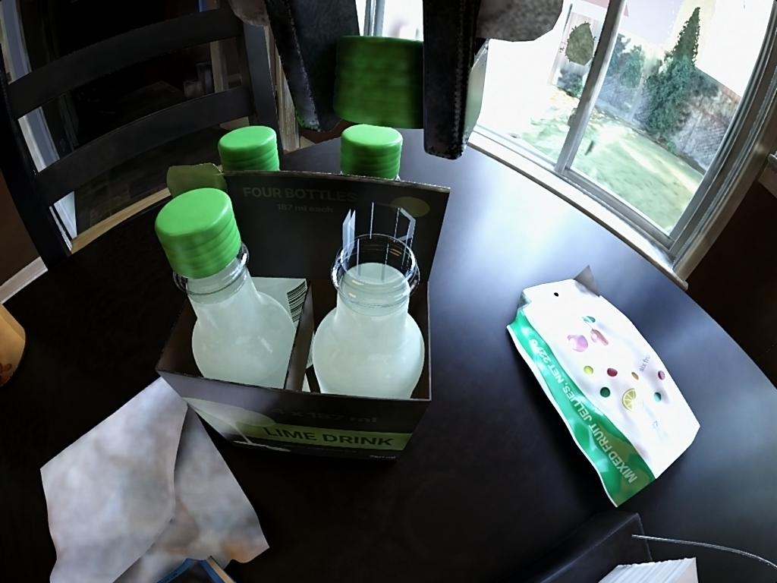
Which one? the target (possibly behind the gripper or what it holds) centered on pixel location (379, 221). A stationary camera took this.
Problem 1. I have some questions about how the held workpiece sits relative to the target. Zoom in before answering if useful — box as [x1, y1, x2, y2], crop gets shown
[270, 0, 570, 300]
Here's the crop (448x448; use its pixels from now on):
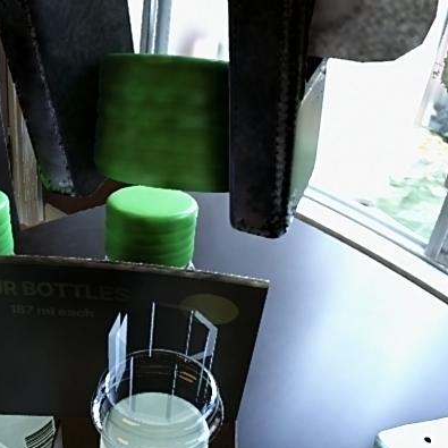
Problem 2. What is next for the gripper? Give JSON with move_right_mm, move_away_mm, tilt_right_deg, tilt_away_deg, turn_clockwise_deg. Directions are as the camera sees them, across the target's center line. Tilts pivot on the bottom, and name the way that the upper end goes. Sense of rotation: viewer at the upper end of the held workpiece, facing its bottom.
{"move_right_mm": 0.0, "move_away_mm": -0.4, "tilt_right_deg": 0, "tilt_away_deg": -7, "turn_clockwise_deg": 0}
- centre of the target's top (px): [164, 331]
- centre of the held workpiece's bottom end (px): [178, 172]
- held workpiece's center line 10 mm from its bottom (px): [185, 108]
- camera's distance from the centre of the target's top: 9.3 cm
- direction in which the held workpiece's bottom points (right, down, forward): [-0.10, 0.74, 0.67]
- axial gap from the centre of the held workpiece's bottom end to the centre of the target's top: 30.7 mm
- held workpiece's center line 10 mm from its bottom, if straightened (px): [184, 110]
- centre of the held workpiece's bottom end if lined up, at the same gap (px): [178, 173]
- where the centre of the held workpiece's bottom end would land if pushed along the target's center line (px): [163, 330]
